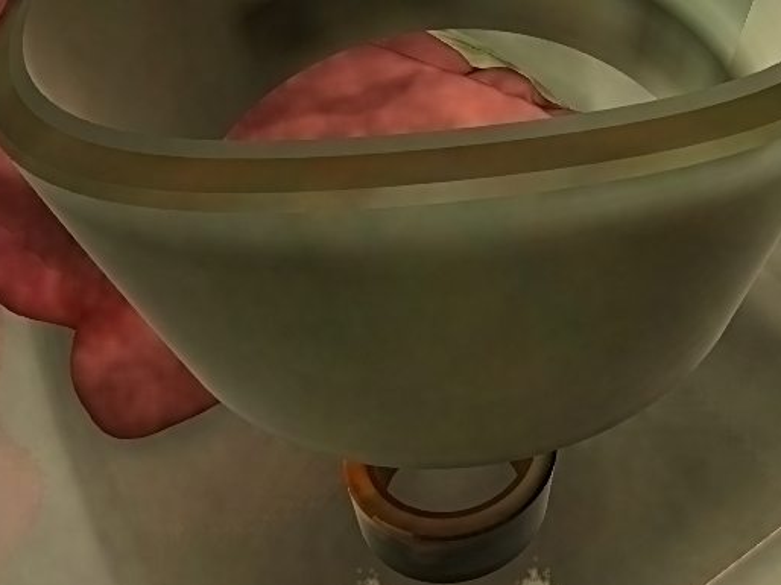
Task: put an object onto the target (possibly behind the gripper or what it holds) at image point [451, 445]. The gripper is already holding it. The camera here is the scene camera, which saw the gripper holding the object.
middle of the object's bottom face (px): [444, 180]
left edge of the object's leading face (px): [152, 225]
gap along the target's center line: 66.9 mm
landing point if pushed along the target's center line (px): [450, 446]
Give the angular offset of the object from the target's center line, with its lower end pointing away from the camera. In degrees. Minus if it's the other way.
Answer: 14
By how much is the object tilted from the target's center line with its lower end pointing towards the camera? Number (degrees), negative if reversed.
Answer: -14
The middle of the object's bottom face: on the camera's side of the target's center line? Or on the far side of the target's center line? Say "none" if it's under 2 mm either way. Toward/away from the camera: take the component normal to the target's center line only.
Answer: none
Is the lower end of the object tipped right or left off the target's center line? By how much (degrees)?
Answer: right, 3°
